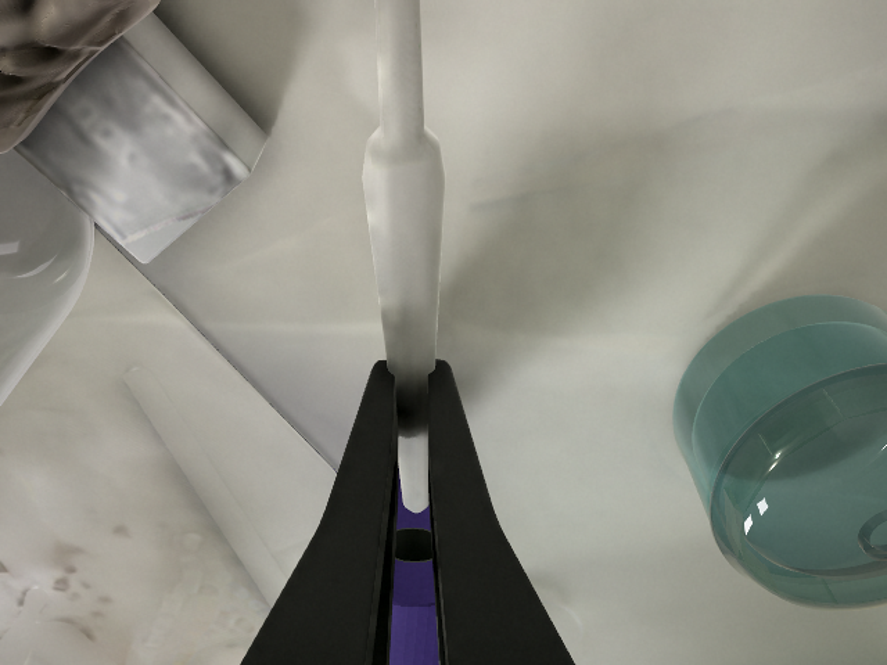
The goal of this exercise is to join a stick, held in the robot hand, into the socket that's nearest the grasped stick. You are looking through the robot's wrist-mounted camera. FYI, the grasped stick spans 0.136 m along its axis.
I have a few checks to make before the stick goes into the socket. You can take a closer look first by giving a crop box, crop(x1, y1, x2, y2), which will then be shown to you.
crop(290, 380, 530, 620)
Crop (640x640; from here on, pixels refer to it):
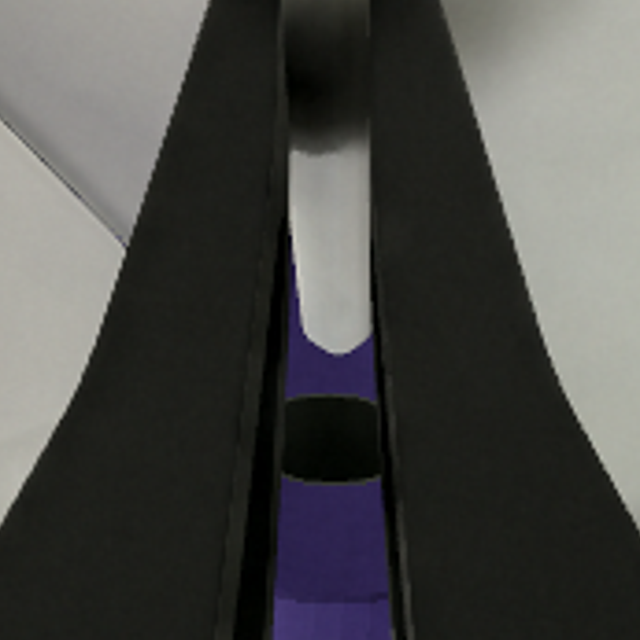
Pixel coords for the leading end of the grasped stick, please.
(339, 340)
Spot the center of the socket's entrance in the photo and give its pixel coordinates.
(330, 438)
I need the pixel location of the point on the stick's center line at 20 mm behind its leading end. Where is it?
(334, 215)
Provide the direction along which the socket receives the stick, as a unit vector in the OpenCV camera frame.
[-0.08, 0.85, 0.51]
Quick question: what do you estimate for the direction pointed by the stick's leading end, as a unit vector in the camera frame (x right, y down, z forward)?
[-0.01, 0.62, 0.79]
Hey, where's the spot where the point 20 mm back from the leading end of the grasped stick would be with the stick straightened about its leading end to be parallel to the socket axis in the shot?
(355, 139)
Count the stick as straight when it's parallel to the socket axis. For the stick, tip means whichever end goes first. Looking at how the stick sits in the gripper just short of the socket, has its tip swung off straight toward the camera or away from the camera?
Its tip has swung 21° away from the camera.
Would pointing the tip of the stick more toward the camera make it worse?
No
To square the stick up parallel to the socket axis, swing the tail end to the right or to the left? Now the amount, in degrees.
3° right
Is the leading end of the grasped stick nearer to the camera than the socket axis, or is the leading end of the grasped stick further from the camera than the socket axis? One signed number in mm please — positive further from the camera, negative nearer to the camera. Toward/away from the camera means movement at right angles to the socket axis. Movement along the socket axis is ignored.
-1.8
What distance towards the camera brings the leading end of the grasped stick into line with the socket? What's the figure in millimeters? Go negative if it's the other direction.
-1.8
